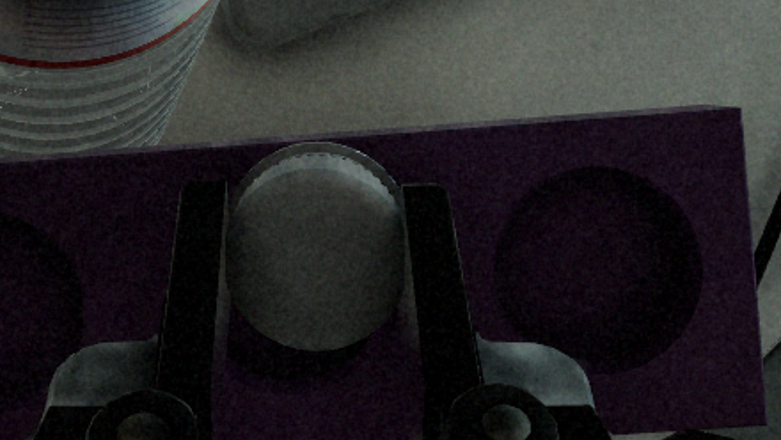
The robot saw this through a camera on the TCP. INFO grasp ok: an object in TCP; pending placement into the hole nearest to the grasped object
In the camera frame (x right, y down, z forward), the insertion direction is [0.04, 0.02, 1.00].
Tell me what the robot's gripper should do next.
Swing the object's rear end 6 degrees toward the top of the picture, pivoting on its leading end. Shift the object 5 mm to the left and 12 mm toward the bottom of the picture. Then guide it straight in.
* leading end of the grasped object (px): (317, 232)
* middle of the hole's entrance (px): (287, 292)
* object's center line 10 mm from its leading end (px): (316, 249)
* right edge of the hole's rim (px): (390, 292)
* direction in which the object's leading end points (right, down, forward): [0.04, -0.10, 0.99]
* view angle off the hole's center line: 11 degrees
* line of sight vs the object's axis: 14 degrees

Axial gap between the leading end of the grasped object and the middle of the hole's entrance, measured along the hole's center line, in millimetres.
Hard to tell when looking along the axis: about 8 to 28 mm. A look from the side would help.
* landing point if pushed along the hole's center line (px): (319, 219)
